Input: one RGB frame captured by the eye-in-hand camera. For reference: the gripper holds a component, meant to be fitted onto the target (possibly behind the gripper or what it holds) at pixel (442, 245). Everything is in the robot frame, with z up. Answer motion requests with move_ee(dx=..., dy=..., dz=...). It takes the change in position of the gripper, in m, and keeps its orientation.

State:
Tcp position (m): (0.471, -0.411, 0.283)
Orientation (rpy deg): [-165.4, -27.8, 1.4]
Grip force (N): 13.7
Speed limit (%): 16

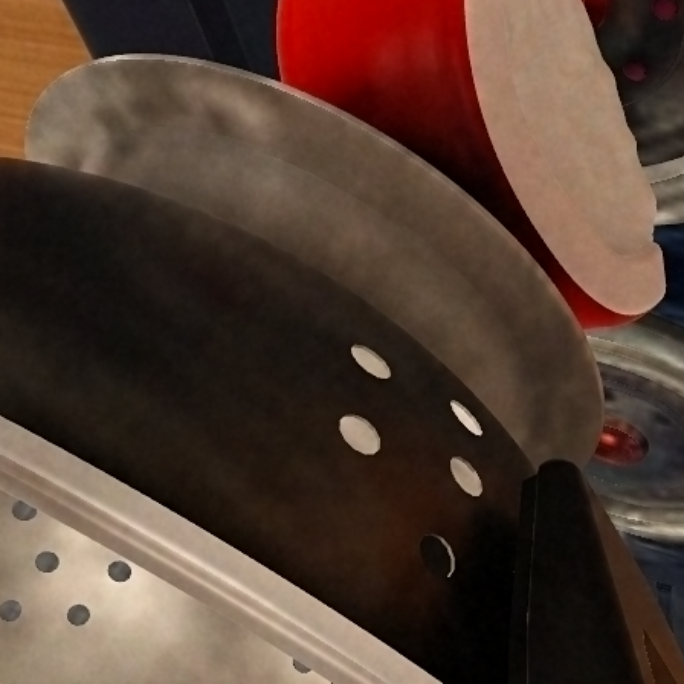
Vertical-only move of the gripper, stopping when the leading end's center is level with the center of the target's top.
move_ee(dx=0.000, dy=0.000, dz=-0.017)
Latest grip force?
13.7 N
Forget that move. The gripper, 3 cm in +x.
move_ee(dx=0.030, dy=0.000, dz=0.000)
